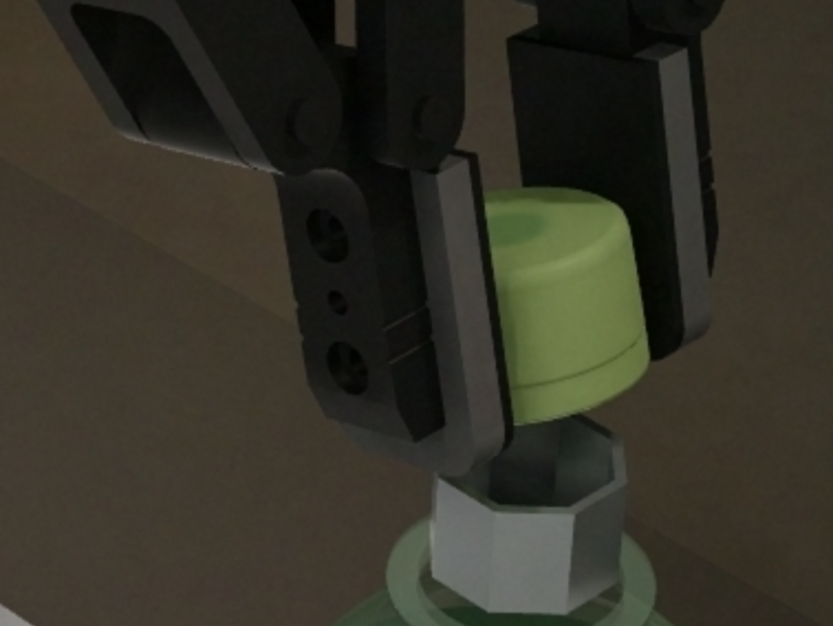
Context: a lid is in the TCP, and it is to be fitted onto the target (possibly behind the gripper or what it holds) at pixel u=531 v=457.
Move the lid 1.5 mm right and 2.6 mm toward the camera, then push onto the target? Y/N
No. That move goes the wrong way. Swing the lid's tail end 12° right and 11° toward the camera, pivoting on its leading end. Shift the lid 1.5 mm right and 2.6 mm away from the camera. Then push it straight on.
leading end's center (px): [524, 372]
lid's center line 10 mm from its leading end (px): [512, 293]
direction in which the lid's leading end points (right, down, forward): [0.17, 0.91, 0.38]
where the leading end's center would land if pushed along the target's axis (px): [517, 469]
